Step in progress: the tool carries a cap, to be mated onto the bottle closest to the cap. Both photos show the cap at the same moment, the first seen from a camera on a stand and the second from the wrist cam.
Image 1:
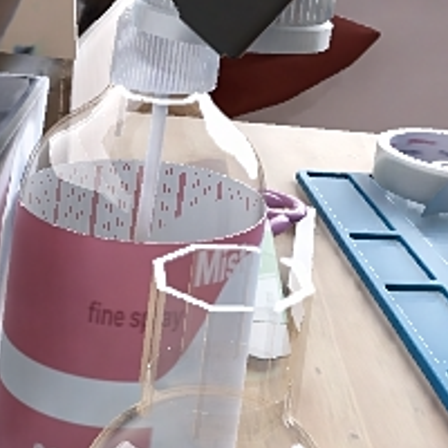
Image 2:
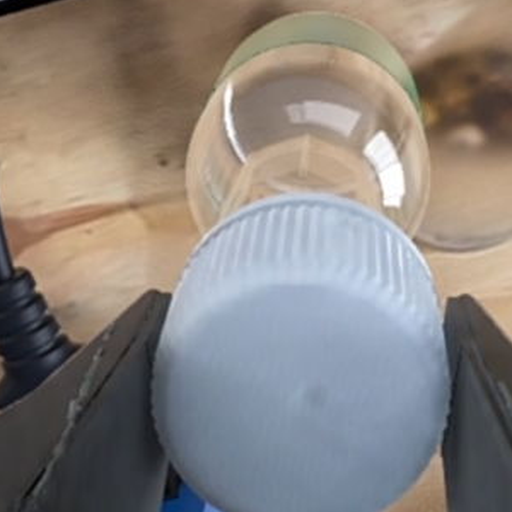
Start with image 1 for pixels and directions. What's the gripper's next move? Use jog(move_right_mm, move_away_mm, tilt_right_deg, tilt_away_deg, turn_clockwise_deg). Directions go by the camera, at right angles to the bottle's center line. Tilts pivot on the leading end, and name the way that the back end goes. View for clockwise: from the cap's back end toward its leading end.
jog(5.3, -3.5, 0, 0, 0)

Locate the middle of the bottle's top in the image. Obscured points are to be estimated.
(232, 275)

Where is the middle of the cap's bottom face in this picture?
(231, 33)

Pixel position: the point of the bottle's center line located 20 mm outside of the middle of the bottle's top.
(248, 154)

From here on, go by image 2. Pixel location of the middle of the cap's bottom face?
(306, 317)

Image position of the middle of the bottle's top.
(297, 253)

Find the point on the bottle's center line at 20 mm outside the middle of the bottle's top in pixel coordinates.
(291, 303)

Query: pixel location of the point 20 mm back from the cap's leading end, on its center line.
(300, 393)

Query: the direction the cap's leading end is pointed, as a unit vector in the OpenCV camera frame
[0.00, -0.26, 0.96]

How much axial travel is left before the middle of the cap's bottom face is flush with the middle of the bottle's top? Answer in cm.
3.9 cm

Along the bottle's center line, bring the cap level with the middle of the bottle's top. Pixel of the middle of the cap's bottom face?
(314, 216)

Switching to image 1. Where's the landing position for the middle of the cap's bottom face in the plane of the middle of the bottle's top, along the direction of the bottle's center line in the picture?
(201, 263)

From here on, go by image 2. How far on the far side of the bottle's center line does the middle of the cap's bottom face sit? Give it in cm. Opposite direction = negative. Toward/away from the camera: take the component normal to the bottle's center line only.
-0.6

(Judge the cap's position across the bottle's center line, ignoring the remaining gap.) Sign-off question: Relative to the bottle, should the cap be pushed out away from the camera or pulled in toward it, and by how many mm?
Out away from the camera, 6 mm
